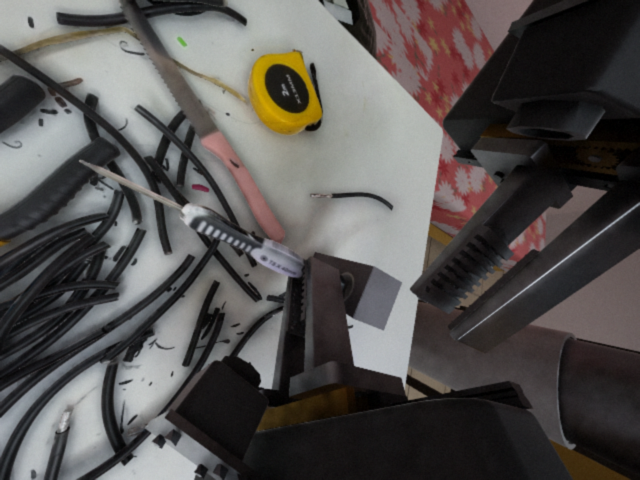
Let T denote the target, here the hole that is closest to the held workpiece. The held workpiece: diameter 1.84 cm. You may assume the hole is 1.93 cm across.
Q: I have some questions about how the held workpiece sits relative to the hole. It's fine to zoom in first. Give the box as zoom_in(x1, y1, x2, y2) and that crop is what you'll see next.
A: zoom_in(260, 240, 410, 390)
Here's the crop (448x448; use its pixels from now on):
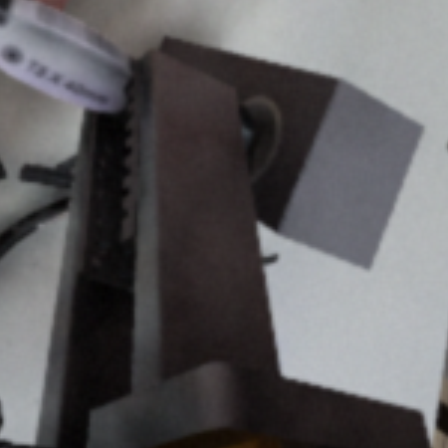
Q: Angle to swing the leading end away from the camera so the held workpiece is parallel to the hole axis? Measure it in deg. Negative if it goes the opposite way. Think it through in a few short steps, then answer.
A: If it were straight, the held workpiece would be seen about 54° from end-on
It's seen about 55° from end-on
Its rear end leans 55 - 54 = 1° farther from the camera, so its leading end points closer to the camera
Final answer: 1
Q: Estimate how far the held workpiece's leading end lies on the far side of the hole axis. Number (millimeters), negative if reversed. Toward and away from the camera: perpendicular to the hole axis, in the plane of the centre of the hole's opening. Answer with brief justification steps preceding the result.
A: Leading end at (231, 141), hole at (247, 140)
Gap along the axis ≈ 5.3 mm
Pushed straight in, it lands at (247, 149)
Its miss has a component of 4.1 px closer to the camera
Scale that way ≈ 2.58 px/mm
Offset = 4.1 / 2.58 = 1.6 mm
Final answer: -1.6
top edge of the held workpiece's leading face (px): (247, 106)
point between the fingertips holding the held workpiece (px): (159, 100)
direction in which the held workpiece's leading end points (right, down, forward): [0.78, 0.46, 0.42]
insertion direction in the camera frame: [0.78, 0.44, 0.44]
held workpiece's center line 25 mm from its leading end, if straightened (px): (145, 101)
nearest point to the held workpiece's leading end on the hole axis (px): (230, 132)
